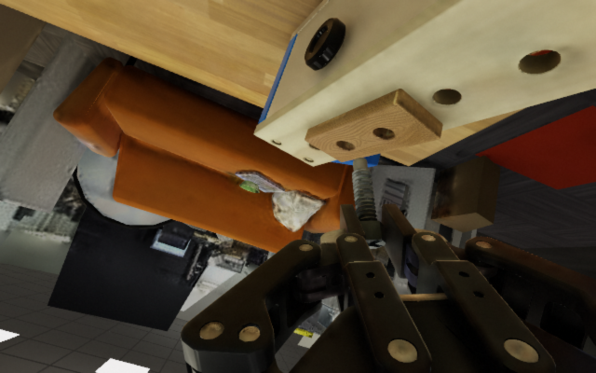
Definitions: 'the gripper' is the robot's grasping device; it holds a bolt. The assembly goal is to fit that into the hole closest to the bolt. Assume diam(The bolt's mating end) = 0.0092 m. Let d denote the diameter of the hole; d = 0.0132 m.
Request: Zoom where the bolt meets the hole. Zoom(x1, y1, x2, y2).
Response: zoom(280, 90, 420, 230)
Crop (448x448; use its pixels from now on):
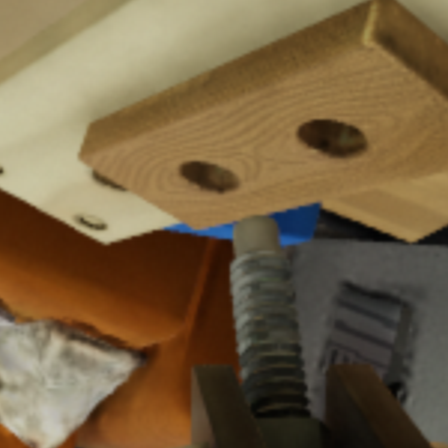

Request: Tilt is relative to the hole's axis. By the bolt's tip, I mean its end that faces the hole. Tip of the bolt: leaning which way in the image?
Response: Left

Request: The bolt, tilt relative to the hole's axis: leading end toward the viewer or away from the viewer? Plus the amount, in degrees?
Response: 9.6 degrees away

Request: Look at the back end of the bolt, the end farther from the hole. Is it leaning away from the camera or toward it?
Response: Toward it
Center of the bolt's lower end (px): (254, 226)
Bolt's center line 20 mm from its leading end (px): (266, 319)
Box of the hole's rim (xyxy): [297, 120, 366, 156]
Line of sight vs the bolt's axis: 57.7 degrees
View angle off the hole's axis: 60.3 degrees
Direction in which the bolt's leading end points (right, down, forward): [0.00, -0.88, 0.47]
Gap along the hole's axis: 21.8 mm
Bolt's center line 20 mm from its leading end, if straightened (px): (229, 322)
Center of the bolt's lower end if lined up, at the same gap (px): (306, 239)
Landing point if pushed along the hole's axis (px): (281, 127)
